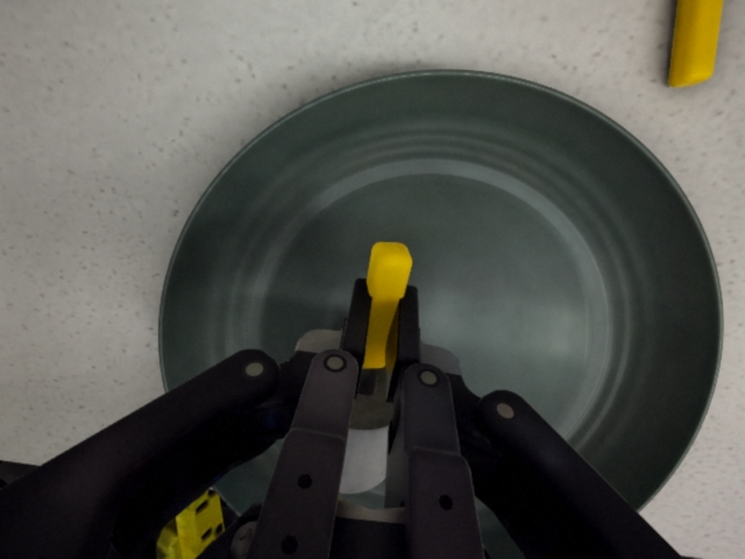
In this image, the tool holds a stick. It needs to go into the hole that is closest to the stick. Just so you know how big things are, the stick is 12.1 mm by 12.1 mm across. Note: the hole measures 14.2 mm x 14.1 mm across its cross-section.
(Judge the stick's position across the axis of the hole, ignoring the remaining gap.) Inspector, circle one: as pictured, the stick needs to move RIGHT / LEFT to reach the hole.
Left

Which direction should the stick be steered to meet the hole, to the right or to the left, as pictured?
It should be steered to the left.

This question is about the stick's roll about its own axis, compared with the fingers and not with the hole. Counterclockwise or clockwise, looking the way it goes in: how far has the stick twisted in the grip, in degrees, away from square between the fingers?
counterclockwise, 14 degrees

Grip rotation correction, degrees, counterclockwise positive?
-14°

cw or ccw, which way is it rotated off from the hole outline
ccw

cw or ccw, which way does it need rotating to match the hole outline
cw

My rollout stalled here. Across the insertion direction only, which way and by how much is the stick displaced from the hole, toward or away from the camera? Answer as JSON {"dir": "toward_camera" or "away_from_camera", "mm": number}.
{"dir": "away_from_camera", "mm": 4.7}

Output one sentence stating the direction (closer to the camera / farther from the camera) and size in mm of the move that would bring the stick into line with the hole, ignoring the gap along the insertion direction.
Move it 4.7 mm closer to the camera.

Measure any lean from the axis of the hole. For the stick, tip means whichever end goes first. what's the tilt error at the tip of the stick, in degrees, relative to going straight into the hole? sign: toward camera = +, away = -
-4°

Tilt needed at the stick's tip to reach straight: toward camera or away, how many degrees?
Toward, 4°
